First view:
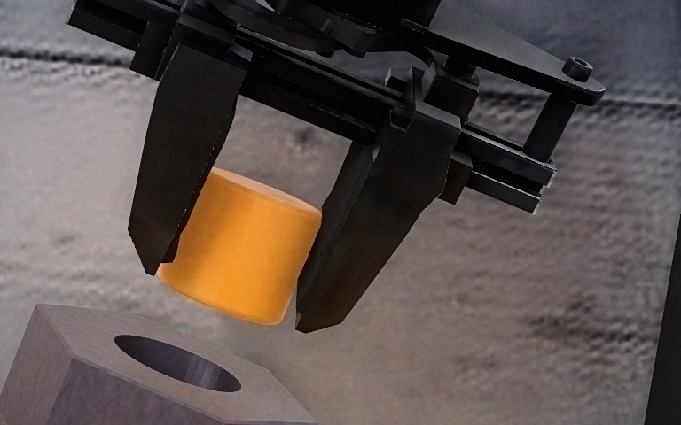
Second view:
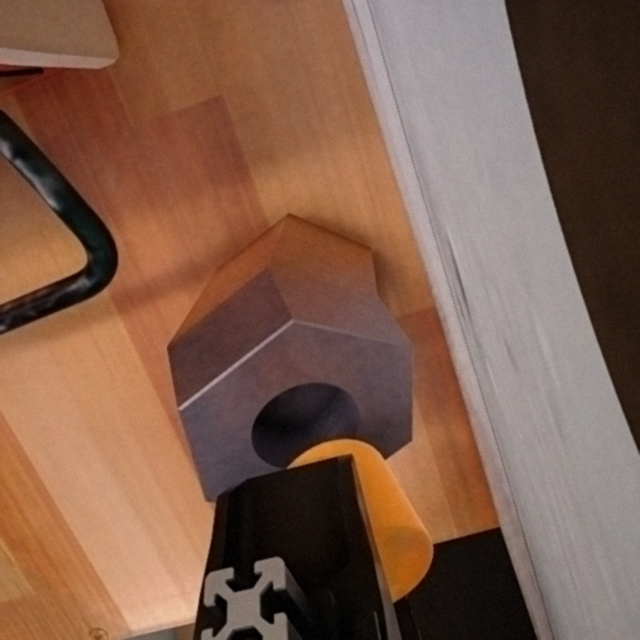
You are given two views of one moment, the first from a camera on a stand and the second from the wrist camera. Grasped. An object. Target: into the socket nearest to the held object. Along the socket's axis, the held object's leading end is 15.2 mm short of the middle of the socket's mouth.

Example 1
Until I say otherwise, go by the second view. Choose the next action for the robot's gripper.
Tilt the object's tail end 3° left, pivoting on its leading end. Move the object 3 mm closer to the camera. Then slide it straight in.
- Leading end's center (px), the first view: (218, 300)
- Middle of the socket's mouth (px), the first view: (178, 362)
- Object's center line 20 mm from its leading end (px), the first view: (254, 211)
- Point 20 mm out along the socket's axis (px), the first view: (213, 274)
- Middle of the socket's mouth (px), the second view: (307, 427)
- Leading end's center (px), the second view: (330, 481)
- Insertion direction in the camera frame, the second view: [-0.30, -0.55, 0.78]
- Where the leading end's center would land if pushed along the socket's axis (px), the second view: (311, 434)
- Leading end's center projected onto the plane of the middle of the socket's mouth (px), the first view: (191, 367)
